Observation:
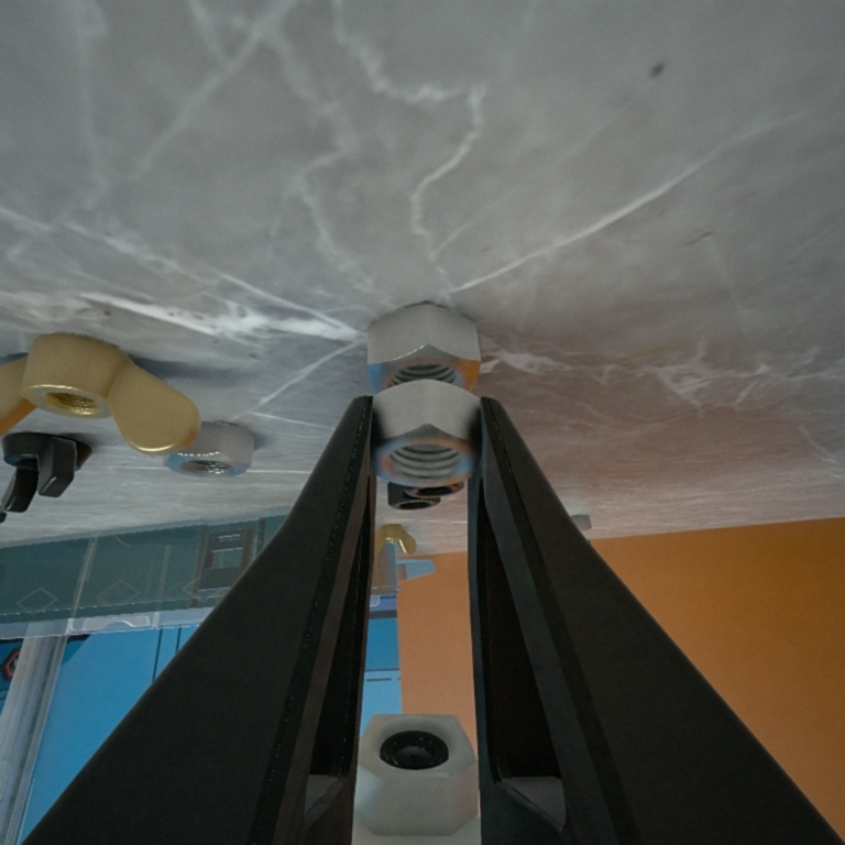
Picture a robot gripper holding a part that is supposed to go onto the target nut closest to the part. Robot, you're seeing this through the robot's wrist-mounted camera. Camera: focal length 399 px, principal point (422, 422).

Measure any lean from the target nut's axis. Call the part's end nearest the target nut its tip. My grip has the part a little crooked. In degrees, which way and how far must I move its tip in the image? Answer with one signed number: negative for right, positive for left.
4°

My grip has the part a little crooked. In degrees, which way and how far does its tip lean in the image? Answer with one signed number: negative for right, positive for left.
-4°

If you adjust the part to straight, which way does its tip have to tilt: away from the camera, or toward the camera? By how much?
Toward the camera, 9 degrees

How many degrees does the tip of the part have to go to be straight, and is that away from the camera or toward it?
9°, toward the camera
